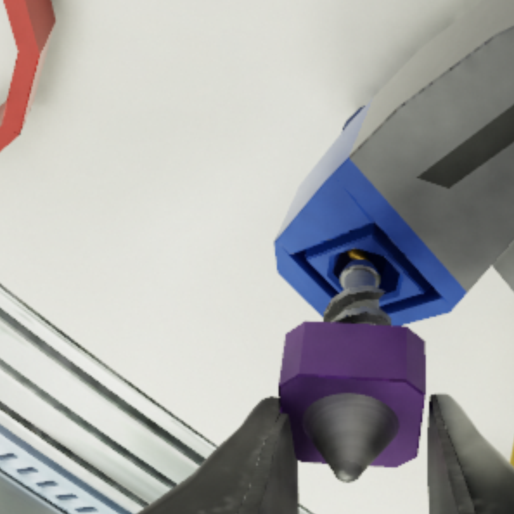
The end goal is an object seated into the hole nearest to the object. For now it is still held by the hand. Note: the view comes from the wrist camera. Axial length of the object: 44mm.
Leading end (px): [360, 269]
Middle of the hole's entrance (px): [364, 276]
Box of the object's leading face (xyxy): [342, 256, 378, 282]
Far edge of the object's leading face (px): [356, 282]
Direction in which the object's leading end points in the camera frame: [0.06, -0.68, 0.73]
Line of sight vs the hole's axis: 51°
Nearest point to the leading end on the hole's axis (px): [361, 284]
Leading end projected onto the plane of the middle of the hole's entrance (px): [363, 261]
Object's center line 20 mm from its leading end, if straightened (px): [328, 360]
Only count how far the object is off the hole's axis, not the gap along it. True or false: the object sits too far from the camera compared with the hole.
False
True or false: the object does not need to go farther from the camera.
False
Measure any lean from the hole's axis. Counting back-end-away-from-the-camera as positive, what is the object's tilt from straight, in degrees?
-9 degrees
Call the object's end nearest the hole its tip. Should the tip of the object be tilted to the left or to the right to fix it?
The tip should be tilted to the right.
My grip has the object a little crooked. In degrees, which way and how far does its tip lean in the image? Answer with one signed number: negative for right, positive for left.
11°
